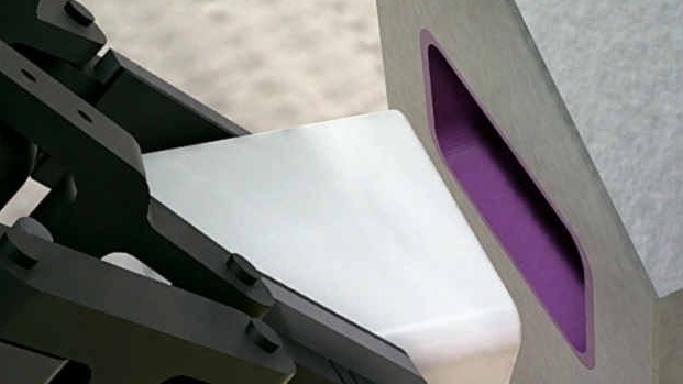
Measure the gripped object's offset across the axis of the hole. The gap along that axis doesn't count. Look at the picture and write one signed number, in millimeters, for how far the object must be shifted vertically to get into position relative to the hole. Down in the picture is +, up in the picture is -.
-5.9 mm
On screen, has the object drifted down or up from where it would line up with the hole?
Down
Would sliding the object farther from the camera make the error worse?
No
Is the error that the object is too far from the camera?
No
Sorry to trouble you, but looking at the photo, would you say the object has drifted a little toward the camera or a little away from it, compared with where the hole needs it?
toward
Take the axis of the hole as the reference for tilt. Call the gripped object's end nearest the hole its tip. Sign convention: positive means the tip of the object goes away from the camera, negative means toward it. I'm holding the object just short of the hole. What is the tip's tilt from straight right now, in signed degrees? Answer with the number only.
10
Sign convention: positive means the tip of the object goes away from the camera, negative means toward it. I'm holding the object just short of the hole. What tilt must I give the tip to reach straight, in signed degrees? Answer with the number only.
-10
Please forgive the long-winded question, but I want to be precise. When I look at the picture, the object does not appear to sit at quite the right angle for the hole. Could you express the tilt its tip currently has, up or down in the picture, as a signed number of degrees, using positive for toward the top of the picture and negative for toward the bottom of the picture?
-11°
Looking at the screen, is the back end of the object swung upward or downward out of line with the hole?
upward
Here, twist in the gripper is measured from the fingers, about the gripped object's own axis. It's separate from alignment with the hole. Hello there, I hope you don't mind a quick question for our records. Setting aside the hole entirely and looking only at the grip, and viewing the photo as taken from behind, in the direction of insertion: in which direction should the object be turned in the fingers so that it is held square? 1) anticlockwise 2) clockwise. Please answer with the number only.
1
